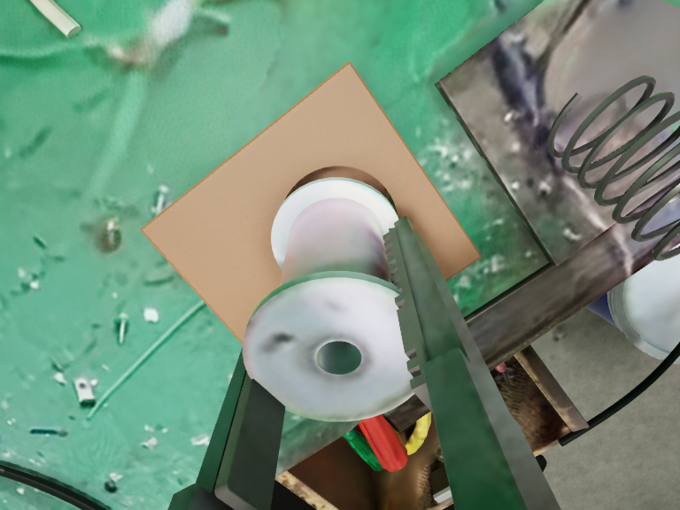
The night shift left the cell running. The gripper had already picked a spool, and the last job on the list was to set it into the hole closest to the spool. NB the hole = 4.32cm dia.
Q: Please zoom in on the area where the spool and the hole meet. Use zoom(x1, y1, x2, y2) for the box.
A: zoom(160, 50, 470, 360)
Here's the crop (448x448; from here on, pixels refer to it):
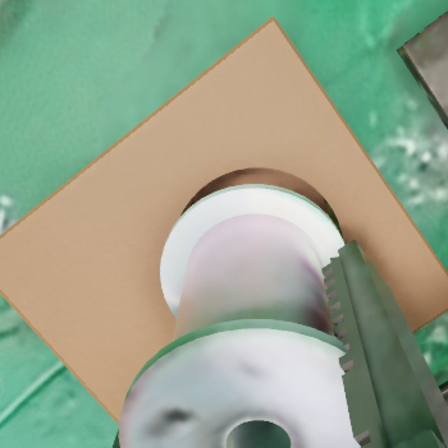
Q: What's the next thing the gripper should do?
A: Tilt the spool's tail end 13° up in the image, pivoting on its leading end. Shift the spool 0.6 mm right. Then push it straight in.
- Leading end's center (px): (254, 272)
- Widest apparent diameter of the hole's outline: 172 px
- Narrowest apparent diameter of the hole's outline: 166 px
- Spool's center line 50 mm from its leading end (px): (254, 421)
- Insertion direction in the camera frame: [0.00, -0.28, 0.96]
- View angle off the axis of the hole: 13°
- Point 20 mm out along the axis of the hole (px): (257, 274)
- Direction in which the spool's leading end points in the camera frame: [-0.01, -0.49, 0.87]
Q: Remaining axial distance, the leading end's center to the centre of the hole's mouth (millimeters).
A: Unclear from nearly end-on: roughly 15 to 32 mm. A side view would settle it.
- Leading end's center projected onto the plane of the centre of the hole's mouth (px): (255, 255)
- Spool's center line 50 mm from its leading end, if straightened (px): (251, 356)
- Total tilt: 13°
